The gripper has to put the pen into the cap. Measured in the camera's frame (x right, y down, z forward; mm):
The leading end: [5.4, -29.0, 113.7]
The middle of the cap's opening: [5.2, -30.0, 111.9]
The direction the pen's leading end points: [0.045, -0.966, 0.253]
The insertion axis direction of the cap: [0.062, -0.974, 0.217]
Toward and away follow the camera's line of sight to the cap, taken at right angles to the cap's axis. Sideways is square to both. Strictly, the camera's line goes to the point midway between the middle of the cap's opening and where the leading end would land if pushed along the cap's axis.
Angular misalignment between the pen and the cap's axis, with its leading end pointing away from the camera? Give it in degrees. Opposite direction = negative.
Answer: 2

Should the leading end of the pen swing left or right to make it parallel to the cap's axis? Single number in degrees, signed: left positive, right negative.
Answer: -1

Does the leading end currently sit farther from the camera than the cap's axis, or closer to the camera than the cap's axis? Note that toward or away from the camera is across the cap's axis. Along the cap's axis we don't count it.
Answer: Farther
